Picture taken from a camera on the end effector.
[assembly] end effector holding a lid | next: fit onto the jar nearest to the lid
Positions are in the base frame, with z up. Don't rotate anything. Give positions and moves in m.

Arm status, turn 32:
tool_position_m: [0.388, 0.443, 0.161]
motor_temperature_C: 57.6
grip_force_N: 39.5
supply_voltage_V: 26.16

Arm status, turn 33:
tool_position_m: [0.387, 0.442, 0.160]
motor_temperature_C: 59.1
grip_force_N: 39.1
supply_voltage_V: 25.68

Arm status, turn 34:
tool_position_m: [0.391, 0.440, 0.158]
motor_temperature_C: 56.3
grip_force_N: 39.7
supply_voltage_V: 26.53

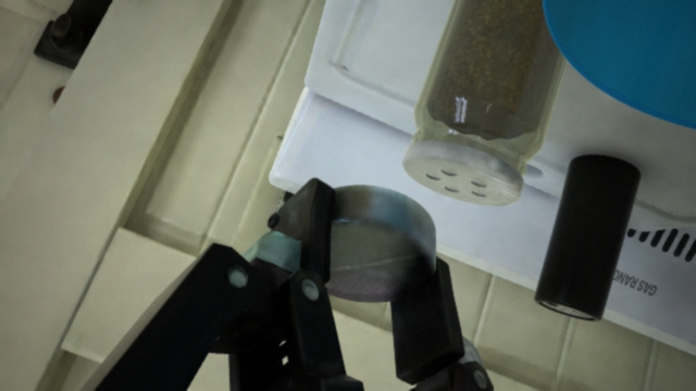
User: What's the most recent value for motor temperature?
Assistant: 56.3 C
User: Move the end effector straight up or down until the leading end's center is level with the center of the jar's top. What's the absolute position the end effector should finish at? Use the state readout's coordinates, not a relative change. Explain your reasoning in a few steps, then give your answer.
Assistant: Now at [0.391, 0.440, 0.158]
Move by [0.000, 0.000, -0.024]
x: 0.391 + 0.000 = 0.391
y: 0.440 + 0.000 = 0.440
z: 0.158 - 0.024 = 0.134
=> [0.391, 0.440, 0.134]
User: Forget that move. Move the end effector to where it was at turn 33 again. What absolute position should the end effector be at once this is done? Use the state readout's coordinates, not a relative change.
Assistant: [0.387, 0.442, 0.160]
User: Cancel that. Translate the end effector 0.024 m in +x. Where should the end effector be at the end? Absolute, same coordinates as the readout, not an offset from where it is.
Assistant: [0.415, 0.440, 0.158]
